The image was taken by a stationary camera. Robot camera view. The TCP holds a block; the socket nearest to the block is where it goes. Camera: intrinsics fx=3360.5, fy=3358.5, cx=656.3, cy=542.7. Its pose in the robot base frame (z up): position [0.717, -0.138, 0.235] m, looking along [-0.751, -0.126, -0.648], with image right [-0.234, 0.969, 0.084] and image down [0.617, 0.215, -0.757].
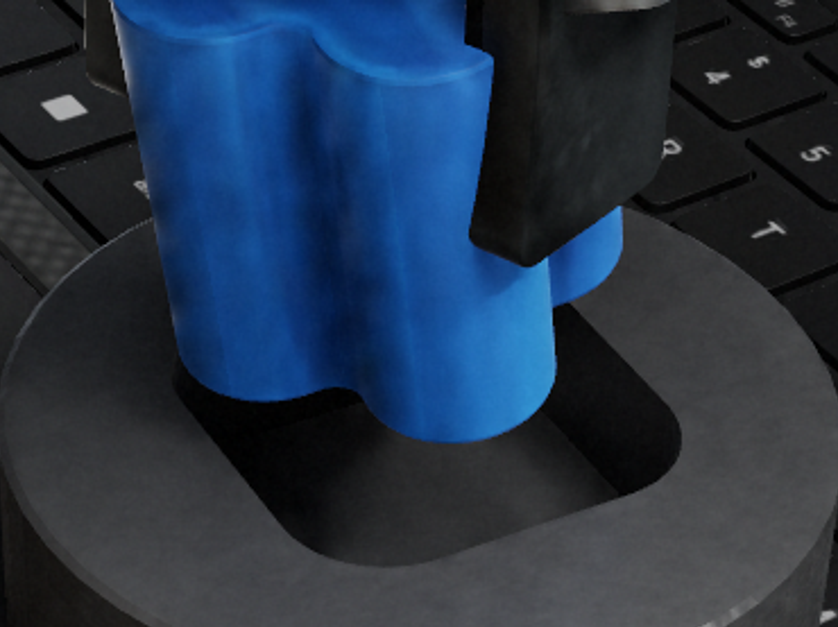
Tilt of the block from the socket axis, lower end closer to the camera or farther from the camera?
Farther

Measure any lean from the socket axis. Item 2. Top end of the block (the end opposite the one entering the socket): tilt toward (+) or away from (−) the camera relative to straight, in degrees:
6°

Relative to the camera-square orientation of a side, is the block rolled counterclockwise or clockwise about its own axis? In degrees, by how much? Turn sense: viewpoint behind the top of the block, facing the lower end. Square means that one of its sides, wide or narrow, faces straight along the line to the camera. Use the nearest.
26° clockwise

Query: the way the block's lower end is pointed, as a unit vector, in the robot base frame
[-0.13, 0.08, -0.99]

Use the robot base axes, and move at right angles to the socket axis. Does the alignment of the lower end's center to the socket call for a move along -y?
No

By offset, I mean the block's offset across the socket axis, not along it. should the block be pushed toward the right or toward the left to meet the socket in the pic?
toward the right

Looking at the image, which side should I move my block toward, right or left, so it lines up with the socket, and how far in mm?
Right, 2.6 mm

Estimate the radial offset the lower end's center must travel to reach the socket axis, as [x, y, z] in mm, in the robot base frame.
[1.8, 3.1, 0.0]

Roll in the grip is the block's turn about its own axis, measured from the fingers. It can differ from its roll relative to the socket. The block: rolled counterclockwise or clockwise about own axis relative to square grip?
Counterclockwise

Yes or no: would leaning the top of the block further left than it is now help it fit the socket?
no

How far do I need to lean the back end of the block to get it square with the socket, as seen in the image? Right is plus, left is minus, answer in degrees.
7°
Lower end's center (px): (403, 291)
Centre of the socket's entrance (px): (425, 402)
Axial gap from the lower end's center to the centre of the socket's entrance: 10.9 mm
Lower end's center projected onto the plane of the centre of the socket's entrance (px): (399, 384)
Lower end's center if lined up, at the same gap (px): (430, 308)
